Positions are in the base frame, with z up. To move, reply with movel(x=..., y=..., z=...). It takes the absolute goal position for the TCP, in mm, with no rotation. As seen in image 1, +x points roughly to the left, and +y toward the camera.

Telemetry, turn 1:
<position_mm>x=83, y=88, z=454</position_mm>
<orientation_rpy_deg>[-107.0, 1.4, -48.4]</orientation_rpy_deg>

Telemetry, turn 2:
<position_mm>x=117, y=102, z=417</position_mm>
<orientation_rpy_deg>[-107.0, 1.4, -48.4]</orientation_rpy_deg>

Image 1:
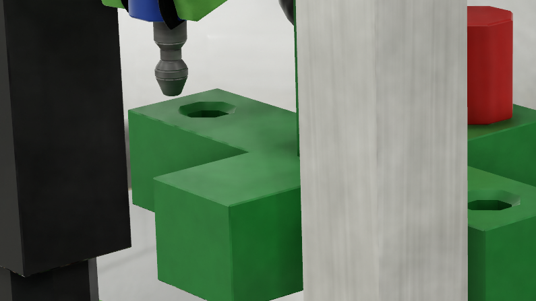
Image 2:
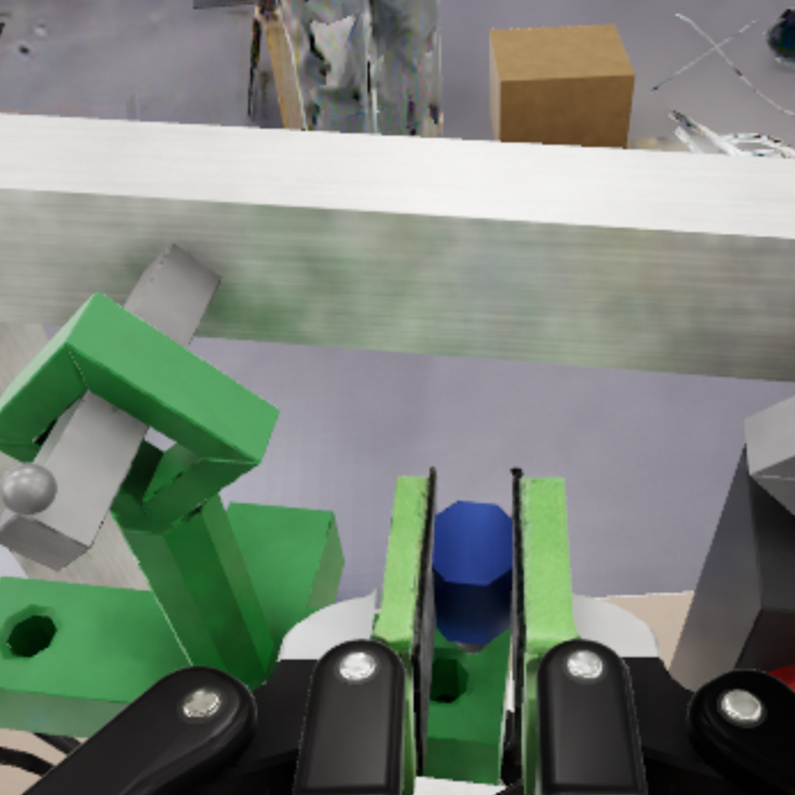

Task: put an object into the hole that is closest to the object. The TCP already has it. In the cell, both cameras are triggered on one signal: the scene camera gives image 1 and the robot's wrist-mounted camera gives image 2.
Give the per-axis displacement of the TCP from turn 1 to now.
x=34, y=14, z=-37

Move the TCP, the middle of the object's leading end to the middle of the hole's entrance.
movel(x=110, y=103, z=414)
